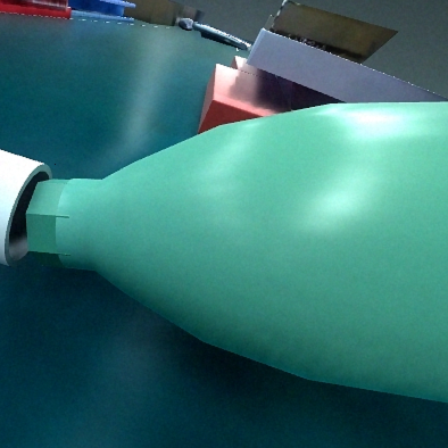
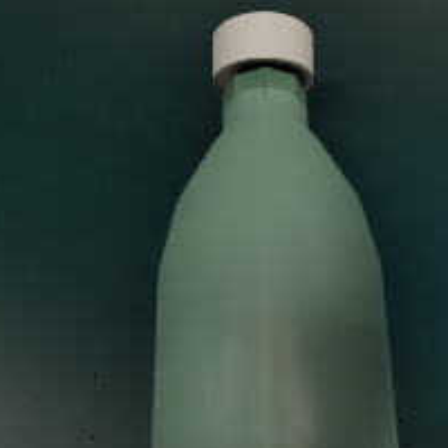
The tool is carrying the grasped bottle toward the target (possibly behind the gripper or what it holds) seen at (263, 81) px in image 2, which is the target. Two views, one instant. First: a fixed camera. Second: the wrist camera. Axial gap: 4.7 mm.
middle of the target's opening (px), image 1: [31, 215]
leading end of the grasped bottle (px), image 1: [47, 221]
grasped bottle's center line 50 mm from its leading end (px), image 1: [232, 235]
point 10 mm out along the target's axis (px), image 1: [65, 226]
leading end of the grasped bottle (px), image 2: [264, 96]
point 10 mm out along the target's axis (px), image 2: [263, 112]
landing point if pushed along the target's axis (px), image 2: [264, 82]
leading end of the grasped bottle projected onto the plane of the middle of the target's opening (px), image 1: [32, 216]
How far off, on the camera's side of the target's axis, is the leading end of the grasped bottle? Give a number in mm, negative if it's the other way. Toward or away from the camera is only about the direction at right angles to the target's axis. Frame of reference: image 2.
-0.4
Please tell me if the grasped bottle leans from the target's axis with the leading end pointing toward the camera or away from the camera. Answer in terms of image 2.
away
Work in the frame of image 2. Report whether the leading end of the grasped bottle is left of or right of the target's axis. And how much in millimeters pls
right, 0.3 mm
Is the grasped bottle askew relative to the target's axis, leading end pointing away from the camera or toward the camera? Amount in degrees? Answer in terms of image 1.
away, 11°
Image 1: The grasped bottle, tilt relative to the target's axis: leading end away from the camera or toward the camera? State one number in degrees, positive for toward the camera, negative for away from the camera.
-11
